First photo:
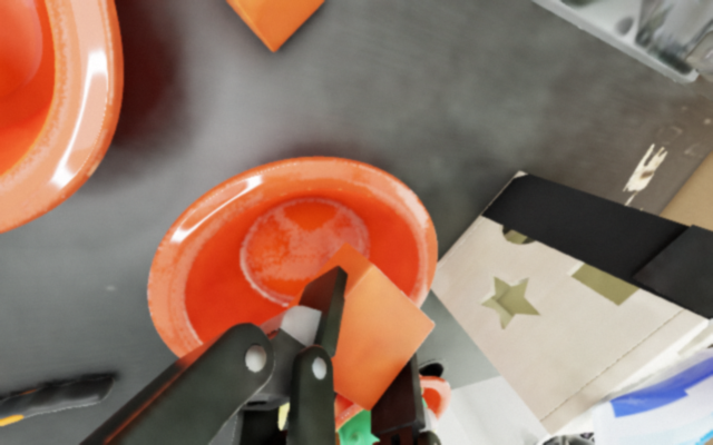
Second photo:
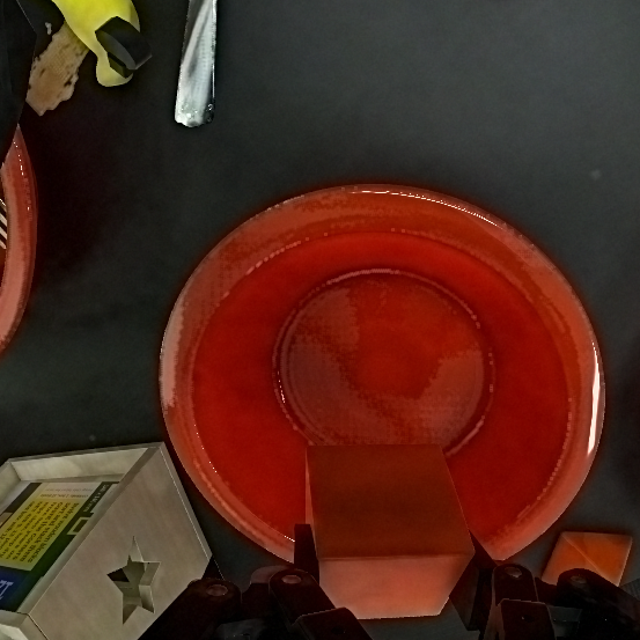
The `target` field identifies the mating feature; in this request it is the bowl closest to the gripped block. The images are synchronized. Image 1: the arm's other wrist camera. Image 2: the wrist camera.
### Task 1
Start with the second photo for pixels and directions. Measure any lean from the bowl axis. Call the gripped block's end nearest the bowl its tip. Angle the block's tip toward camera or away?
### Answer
away
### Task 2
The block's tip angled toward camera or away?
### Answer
toward
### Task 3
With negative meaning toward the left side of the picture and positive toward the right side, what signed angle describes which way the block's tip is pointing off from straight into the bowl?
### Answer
-14°
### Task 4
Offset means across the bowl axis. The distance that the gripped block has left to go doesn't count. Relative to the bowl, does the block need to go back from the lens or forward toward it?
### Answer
Forward toward the lens, 15.3 mm.
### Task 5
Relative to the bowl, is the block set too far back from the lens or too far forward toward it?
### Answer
Too far back from the lens, 15.3 mm.
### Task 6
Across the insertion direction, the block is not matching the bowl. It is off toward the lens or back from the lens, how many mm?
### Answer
Back from the lens, 15.3 mm.
